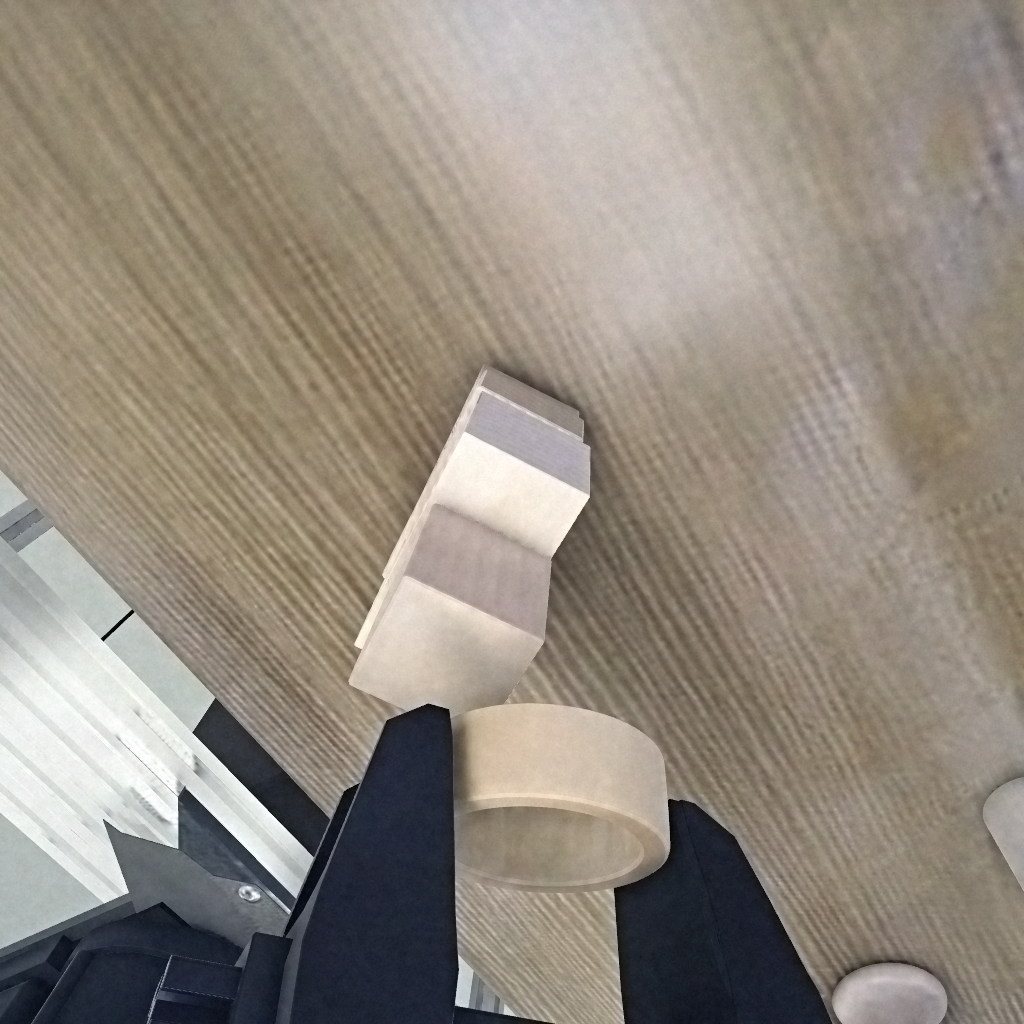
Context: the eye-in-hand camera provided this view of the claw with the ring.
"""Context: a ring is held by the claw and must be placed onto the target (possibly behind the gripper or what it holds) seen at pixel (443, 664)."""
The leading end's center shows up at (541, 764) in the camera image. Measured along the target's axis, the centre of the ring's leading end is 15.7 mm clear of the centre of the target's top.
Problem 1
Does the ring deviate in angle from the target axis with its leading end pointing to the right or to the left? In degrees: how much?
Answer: left, 4°

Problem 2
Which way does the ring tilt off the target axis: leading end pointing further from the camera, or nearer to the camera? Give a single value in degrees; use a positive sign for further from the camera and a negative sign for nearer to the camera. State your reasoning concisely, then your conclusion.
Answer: Leading end at (541, 764)
10 mm back along its center line: (539, 821)
If it were straight, that would be at (537, 809)
The difference has a component of 15.3 px further from the camera
At about 4.49 px/mm, that's 15.3 / 4.49 = 3.4 mm
Its rear end leans asin(3.4 / 10) = 20° that way, so its leading end points nearer to the camera
So: -20

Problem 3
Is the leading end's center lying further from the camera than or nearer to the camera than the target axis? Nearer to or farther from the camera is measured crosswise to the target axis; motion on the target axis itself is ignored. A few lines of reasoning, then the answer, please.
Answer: Leading end at (541, 764), target at (443, 664)
Gap along the axis ≈ 15.7 mm
Pushed straight on, it lands at (546, 704)
Its miss has a component of 20.7 px further from the camera
Scale that way ≈ 4.21 px/mm
Offset = 20.7 / 4.21 = 4.9 mm
So: further
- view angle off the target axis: 38°
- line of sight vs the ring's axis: 64°
